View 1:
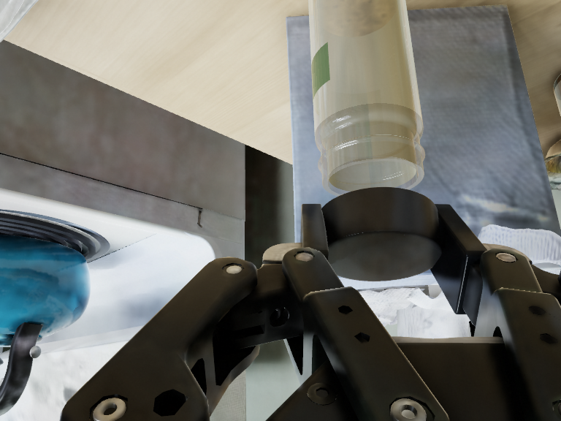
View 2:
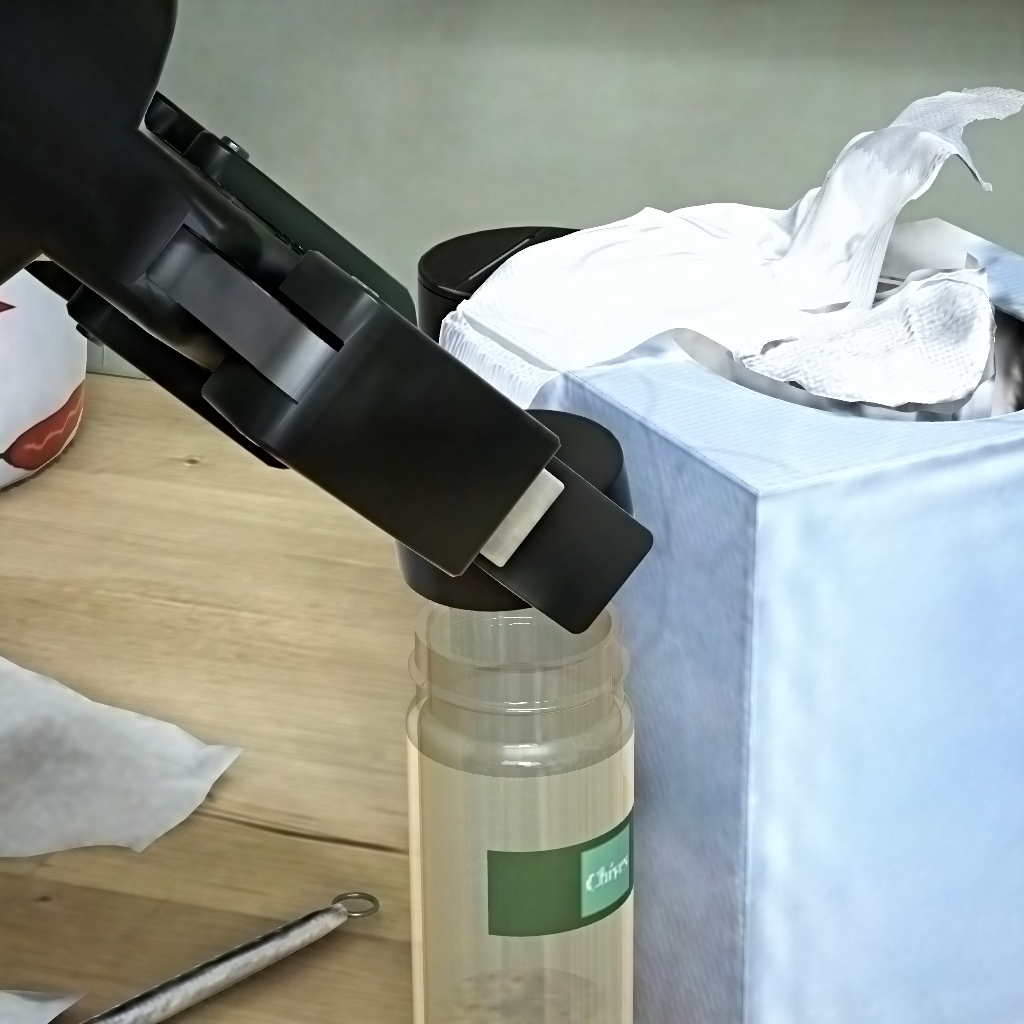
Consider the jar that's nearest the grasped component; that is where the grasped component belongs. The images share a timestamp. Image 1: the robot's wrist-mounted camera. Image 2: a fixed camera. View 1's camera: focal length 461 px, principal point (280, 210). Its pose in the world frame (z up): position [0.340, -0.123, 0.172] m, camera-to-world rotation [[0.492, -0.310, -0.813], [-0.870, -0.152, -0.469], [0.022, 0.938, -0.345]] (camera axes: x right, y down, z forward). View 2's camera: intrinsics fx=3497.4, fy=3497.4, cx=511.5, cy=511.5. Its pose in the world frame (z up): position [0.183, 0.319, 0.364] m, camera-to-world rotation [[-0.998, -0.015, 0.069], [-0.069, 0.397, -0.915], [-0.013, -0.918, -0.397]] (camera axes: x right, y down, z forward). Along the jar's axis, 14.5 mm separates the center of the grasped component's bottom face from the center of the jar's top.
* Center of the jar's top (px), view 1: (372, 180)
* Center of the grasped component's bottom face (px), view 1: (376, 218)
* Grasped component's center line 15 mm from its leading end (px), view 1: (379, 257)
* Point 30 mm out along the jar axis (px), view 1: (380, 261)
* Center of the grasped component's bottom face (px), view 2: (517, 546)
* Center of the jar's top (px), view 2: (518, 622)
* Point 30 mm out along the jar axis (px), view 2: (516, 463)
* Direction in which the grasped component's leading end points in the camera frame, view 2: [0.15, 0.85, 0.51]
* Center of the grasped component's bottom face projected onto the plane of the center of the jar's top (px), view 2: (518, 622)
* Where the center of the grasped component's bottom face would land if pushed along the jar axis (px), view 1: (372, 180)

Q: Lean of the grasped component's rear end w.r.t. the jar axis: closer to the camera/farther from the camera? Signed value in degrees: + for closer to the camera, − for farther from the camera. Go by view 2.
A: 7.5

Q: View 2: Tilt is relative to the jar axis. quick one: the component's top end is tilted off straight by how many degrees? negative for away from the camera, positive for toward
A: +7.5°

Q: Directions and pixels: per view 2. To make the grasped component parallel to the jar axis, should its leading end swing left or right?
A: Left

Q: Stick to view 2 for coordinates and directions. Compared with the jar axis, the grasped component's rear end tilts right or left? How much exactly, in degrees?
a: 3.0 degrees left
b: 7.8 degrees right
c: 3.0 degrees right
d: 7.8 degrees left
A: d

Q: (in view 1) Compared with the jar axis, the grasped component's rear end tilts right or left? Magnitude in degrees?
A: Left, 1.0 degrees

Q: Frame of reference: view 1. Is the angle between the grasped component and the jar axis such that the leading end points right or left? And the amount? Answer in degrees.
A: Right, 1.0 degrees
